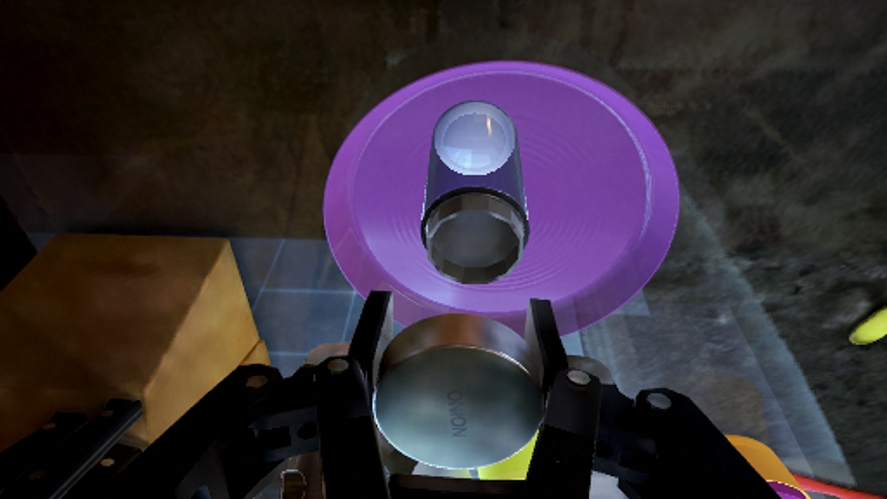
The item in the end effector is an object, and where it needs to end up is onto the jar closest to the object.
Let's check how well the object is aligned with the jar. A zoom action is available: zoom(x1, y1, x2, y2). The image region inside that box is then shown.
zoom(300, 59, 740, 499)
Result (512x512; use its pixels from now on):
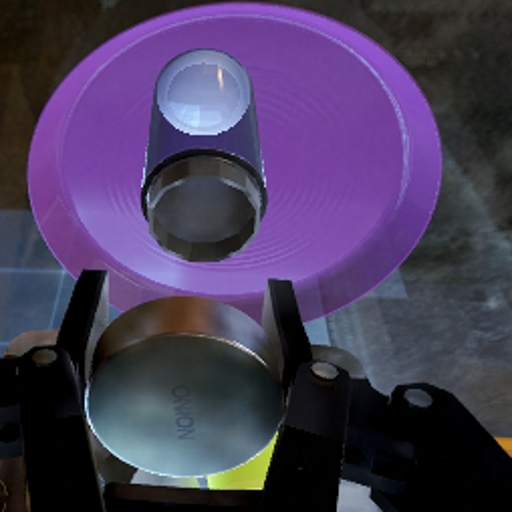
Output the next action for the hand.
Swing the object's back end 11° further from the camera, pivoting on its leading end. Move the object 4.6 mm to the right and 10.9 mm further from the camera. Then push it straight on.
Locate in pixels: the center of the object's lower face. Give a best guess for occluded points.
x=184, y=371
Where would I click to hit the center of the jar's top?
x=203, y=221
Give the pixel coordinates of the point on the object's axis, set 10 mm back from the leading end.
x=184, y=402
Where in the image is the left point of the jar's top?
x=146, y=220
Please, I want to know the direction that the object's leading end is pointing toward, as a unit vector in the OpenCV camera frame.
[0.04, -0.48, 0.88]
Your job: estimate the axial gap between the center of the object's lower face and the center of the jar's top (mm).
68.6
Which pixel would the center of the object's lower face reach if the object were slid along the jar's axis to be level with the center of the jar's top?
x=189, y=194
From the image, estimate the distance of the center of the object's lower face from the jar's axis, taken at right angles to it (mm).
11.8
